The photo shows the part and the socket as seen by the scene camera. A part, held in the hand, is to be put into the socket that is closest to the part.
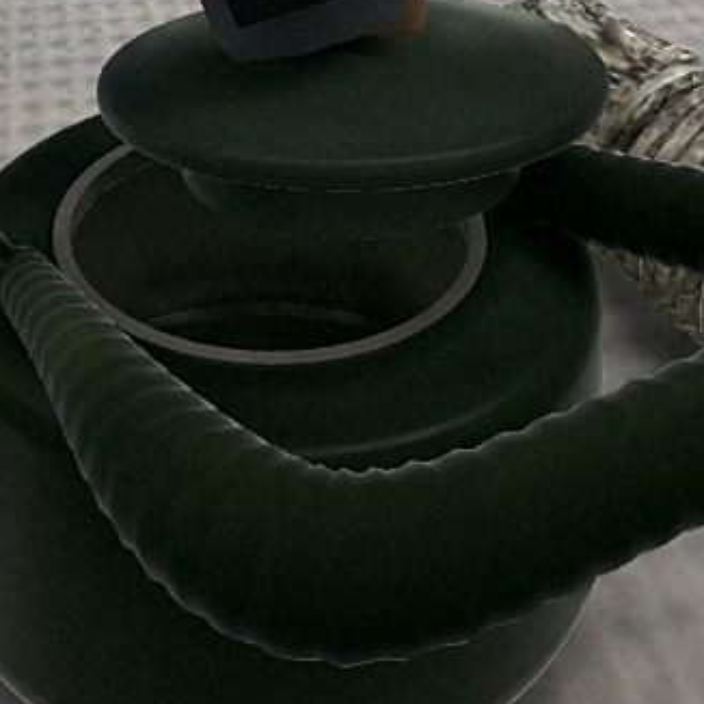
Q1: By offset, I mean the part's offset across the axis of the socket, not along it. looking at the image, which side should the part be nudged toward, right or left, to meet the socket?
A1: left
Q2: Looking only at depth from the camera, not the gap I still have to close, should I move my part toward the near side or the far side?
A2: Toward the far side.
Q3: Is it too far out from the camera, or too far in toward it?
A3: Too far in toward the camera, 1.6 mm.
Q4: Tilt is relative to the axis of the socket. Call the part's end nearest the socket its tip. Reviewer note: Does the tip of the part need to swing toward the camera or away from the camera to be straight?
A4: The tip needs to swing 7° away from the camera.
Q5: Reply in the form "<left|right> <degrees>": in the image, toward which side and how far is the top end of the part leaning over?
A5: left 3
